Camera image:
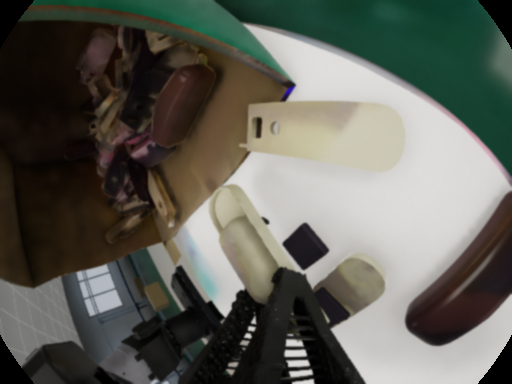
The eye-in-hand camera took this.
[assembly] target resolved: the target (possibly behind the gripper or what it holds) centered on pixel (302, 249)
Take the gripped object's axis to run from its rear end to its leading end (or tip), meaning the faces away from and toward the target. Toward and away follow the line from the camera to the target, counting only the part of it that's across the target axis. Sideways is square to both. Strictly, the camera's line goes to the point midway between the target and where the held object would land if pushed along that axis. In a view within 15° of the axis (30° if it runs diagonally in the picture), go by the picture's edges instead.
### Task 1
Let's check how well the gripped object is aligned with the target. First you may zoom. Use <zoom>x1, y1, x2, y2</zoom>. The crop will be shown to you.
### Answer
<zoom>150, 150, 370, 370</zoom>
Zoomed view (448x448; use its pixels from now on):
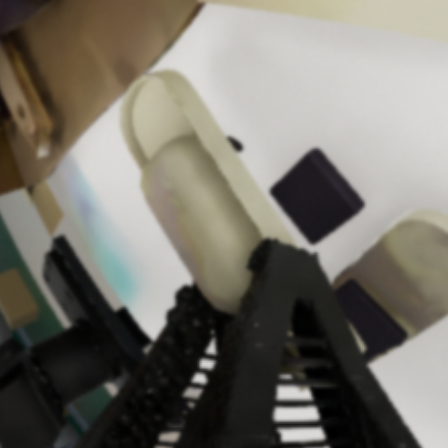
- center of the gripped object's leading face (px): (241, 234)
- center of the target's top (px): (309, 202)
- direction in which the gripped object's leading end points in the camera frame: [0.68, -0.19, 0.71]
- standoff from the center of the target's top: 33.3 mm
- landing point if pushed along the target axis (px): (303, 191)
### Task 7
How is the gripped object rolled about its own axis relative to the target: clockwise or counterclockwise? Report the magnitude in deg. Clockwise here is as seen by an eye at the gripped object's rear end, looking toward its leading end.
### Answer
clockwise, 7 deg
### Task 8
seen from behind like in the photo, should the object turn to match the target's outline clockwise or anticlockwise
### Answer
anticlockwise
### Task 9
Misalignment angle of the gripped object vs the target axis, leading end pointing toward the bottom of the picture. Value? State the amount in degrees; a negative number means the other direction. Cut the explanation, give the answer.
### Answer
0
